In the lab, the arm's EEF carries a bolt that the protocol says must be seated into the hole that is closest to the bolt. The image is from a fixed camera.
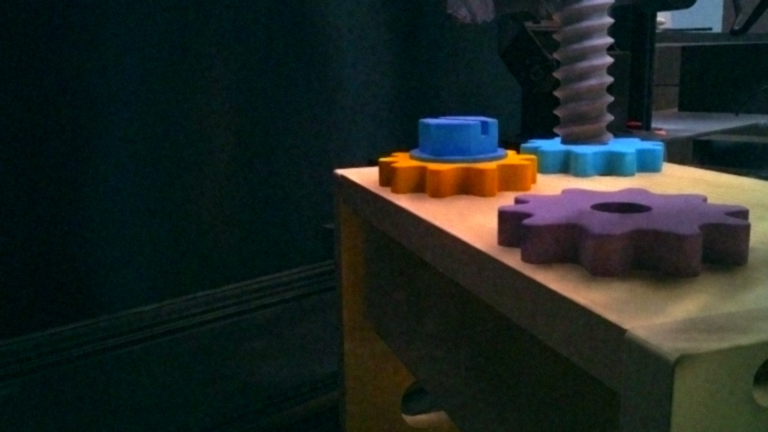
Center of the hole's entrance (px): [620, 207]

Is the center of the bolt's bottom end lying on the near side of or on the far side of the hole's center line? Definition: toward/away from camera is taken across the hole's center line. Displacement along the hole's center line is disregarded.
Near side

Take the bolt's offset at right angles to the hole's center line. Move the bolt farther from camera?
Yes

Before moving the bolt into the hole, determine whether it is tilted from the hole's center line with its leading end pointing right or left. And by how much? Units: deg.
Right, 2 degrees
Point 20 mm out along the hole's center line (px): [624, 117]
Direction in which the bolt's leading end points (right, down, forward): [0.05, 0.98, 0.18]
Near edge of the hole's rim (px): [621, 213]
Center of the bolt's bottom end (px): [586, 143]
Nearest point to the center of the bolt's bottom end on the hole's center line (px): [623, 141]
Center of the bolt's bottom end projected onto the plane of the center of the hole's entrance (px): [584, 210]

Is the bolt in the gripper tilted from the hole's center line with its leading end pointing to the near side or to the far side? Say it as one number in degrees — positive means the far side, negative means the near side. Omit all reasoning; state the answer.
-1
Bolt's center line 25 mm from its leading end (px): [586, 24]
